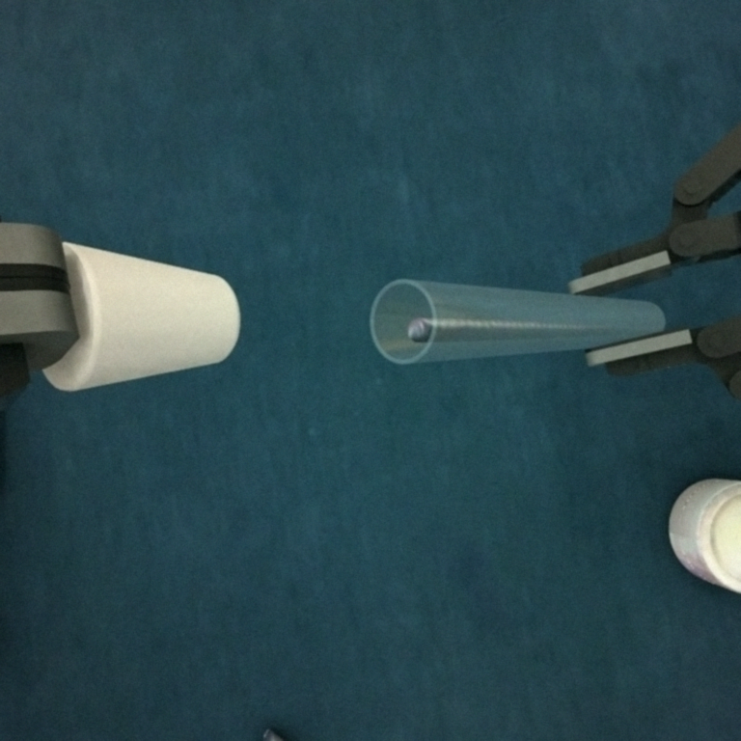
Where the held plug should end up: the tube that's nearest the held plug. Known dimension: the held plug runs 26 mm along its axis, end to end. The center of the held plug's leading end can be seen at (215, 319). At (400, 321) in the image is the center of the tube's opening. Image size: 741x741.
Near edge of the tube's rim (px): (431, 322)
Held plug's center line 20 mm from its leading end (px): (101, 318)
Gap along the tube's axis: 55.2 mm
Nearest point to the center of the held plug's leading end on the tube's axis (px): (208, 322)
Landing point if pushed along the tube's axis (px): (407, 319)

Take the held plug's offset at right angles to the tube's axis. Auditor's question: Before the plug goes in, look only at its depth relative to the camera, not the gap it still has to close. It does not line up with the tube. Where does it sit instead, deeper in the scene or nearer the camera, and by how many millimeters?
Nearer the camera, 2.0 mm

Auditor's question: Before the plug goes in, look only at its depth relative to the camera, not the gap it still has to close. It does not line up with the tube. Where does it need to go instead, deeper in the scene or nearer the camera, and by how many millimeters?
Deeper in the scene, 2.0 mm
